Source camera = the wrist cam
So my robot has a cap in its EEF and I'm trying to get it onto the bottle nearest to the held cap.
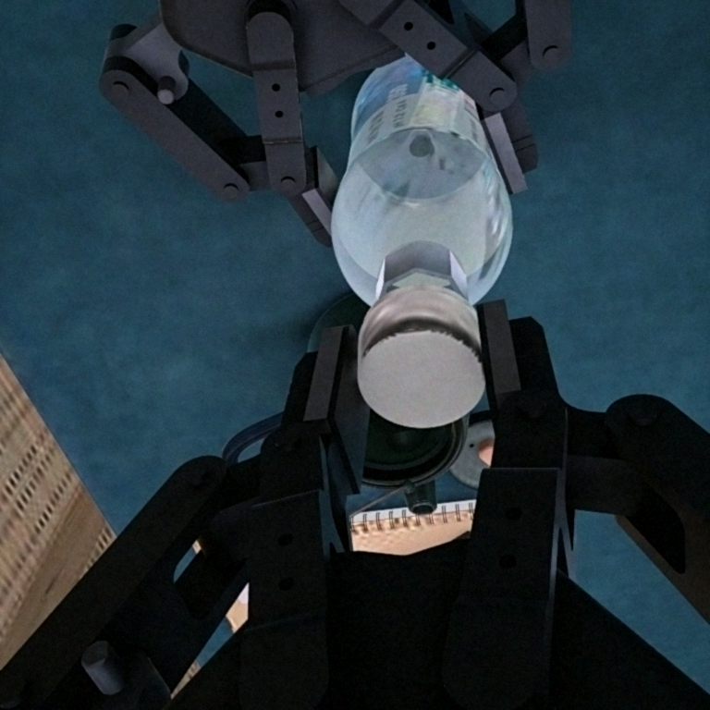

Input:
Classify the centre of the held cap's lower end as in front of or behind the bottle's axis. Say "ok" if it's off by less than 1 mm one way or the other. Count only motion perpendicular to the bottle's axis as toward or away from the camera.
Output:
In front
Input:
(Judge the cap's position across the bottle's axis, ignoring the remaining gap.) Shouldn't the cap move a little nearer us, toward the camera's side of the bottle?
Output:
No
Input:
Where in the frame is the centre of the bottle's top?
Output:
(421, 309)
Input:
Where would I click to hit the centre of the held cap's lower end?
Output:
(421, 334)
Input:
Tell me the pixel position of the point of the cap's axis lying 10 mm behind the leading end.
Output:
(421, 358)
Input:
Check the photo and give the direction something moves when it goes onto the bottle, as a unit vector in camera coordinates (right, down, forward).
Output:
[0.07, -0.58, 0.81]
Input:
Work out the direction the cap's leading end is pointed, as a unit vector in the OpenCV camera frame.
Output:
[0.06, -0.59, 0.80]
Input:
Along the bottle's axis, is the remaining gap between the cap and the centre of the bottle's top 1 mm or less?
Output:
No
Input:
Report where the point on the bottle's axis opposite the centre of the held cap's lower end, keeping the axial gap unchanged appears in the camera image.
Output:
(421, 347)
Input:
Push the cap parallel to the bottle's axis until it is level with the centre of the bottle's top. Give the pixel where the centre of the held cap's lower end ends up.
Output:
(421, 296)
